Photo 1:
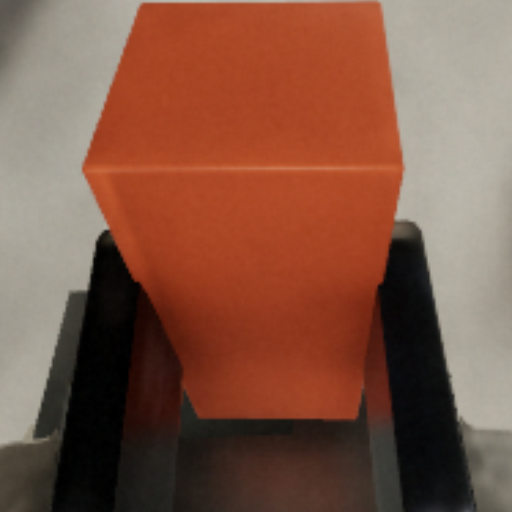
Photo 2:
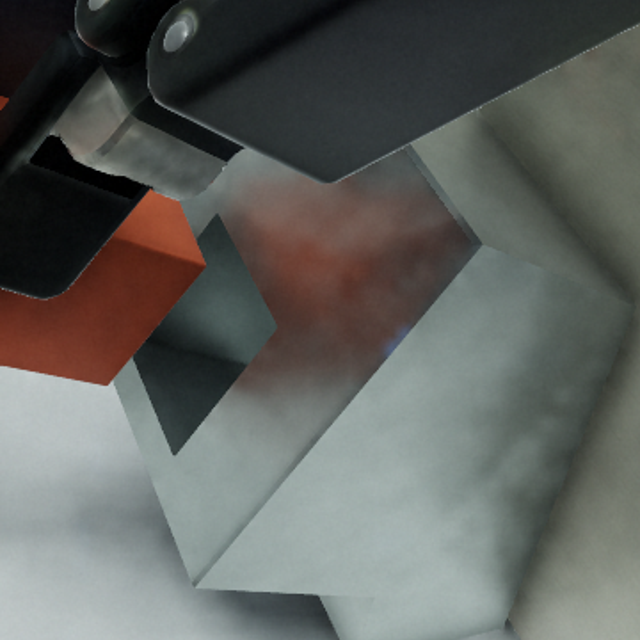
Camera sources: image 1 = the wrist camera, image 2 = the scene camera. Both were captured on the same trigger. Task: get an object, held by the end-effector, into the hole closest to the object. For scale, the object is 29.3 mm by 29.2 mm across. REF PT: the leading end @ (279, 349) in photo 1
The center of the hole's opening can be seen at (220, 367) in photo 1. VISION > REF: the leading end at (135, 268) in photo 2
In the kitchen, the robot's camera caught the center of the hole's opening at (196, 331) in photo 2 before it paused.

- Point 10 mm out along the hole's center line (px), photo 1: (213, 344)
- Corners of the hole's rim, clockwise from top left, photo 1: (157, 310), (290, 305), (294, 434), (139, 440)
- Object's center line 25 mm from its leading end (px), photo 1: (272, 272)
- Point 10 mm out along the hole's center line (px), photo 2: (145, 319)
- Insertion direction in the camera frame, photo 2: [0.59, 0.25, 0.77]
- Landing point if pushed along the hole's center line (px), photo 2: (175, 280)
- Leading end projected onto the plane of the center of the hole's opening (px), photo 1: (281, 368)

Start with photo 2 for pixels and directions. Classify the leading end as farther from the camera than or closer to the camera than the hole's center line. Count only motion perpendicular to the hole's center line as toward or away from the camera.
Farther

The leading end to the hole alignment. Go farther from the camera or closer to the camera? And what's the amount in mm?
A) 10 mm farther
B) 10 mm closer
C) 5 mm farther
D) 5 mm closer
B

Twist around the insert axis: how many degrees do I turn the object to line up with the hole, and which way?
3°, counterclockwise

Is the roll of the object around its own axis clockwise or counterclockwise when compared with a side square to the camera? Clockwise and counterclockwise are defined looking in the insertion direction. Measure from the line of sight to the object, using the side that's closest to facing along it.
Clockwise
